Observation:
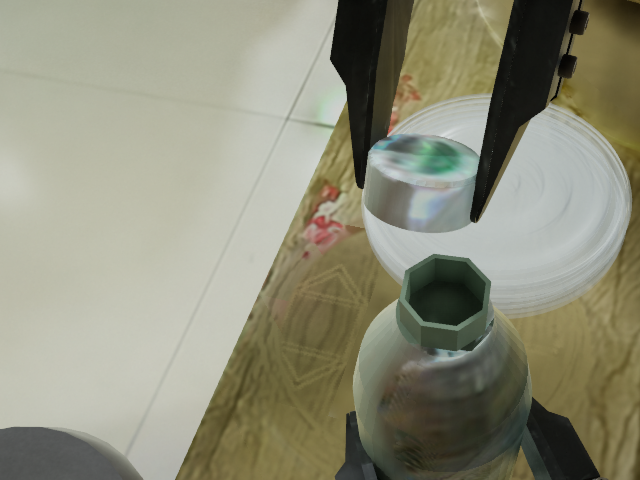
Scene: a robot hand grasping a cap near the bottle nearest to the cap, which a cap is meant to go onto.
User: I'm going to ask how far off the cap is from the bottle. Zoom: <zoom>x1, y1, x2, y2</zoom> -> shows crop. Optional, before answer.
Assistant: <zoom>290, 140, 540, 390</zoom>
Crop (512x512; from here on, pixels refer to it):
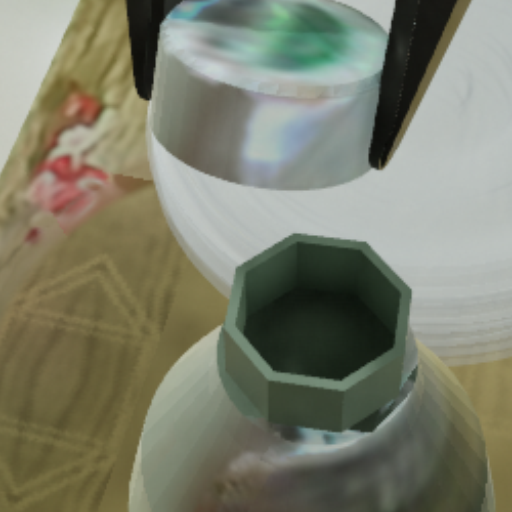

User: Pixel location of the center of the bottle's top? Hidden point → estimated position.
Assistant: [318, 308]

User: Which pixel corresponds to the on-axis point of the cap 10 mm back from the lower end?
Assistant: [275, 64]

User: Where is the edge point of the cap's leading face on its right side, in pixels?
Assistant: [383, 149]

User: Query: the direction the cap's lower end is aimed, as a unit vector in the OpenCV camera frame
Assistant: [-0.08, 0.85, 0.51]

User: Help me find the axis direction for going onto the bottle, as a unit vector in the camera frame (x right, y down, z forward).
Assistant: [0.10, 0.60, 0.79]

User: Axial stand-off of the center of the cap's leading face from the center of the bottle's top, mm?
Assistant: 18.5 mm

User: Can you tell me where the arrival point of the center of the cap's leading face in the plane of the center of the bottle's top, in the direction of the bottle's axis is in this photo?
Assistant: [265, 219]

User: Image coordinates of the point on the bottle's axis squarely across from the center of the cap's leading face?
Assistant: [321, 225]

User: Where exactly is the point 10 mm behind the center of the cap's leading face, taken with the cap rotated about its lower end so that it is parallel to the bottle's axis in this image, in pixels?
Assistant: [264, 83]

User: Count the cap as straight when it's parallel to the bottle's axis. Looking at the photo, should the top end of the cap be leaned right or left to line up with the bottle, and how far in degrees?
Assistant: Left, 8°

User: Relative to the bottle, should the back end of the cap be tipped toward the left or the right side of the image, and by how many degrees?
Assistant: Toward the left side, 8 degrees

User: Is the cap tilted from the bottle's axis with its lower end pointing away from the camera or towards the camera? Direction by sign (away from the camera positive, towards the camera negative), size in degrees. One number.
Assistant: -23

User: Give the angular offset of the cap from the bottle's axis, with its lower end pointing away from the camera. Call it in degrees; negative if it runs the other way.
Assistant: -23

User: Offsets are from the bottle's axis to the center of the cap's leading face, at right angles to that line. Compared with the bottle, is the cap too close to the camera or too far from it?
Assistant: Too far

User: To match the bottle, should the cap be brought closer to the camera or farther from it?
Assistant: Closer

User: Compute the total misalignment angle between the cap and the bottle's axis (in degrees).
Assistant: 24
